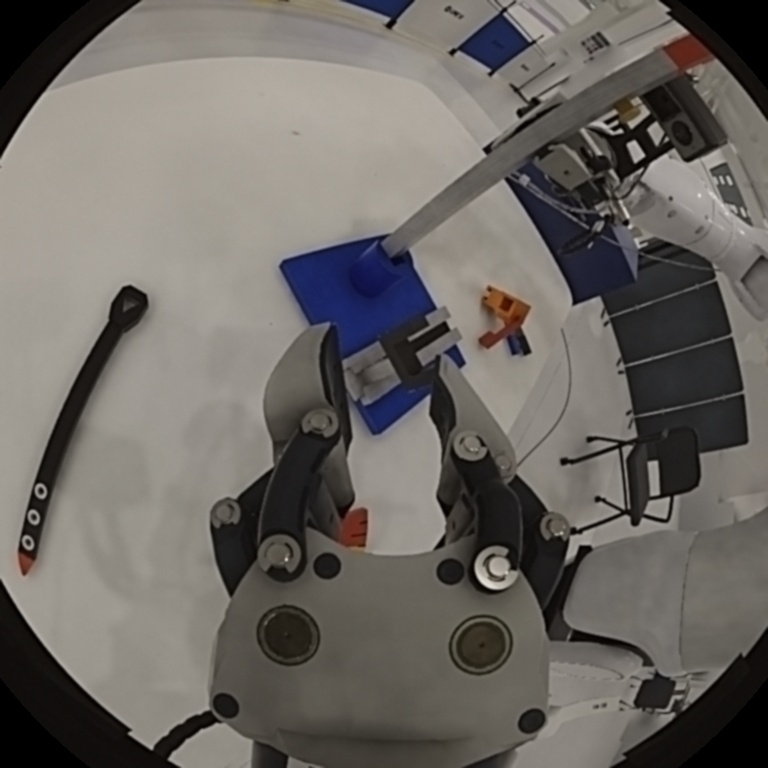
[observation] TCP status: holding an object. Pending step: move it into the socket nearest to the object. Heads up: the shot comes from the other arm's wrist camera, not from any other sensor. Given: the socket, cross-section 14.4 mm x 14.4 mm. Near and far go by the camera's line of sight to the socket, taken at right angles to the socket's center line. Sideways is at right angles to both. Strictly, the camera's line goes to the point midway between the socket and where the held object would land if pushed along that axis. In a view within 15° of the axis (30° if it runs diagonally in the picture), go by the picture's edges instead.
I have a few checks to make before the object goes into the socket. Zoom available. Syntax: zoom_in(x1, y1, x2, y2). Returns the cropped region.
zoom_in(350, 200, 450, 300)
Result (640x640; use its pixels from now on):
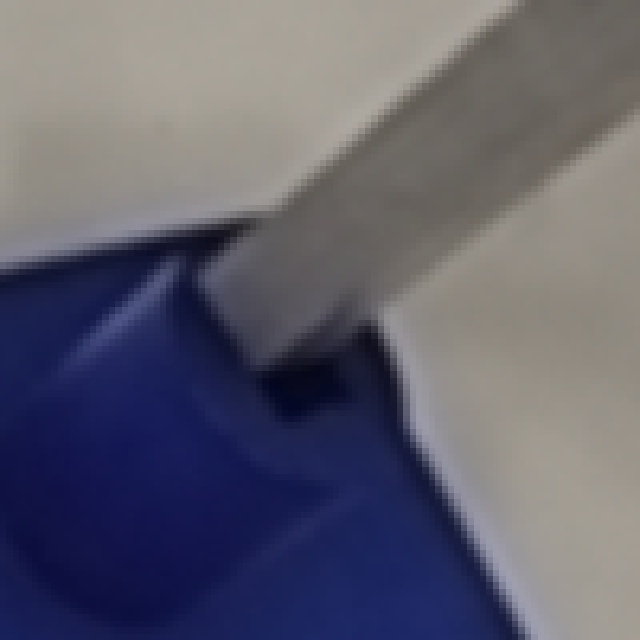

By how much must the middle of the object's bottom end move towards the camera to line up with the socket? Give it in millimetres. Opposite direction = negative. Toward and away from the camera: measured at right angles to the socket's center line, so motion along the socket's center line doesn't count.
-1.0

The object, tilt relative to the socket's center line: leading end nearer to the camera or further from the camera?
nearer

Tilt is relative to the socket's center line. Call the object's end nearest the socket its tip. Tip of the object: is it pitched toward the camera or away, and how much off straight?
Toward, 2°

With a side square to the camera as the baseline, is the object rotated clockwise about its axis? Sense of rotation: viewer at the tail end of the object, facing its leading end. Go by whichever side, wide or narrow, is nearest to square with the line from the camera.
yes

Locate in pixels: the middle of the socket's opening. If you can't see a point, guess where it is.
x=293, y=357

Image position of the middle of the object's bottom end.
x=260, y=317

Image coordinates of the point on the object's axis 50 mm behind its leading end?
x=551, y=79

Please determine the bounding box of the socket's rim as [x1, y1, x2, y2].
[220, 294, 363, 423]

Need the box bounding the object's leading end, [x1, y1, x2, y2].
[192, 261, 326, 377]

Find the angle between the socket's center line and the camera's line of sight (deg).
51 deg

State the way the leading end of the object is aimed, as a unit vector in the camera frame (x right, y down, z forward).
[-0.59, 0.25, 0.77]

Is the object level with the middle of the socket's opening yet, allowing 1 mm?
yes

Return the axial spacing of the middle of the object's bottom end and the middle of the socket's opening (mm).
0.9 mm

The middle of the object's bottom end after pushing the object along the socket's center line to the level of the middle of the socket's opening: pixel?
x=255, y=321

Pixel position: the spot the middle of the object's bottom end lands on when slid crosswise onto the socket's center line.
x=297, y=353

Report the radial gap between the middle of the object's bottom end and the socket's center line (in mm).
6.2 mm
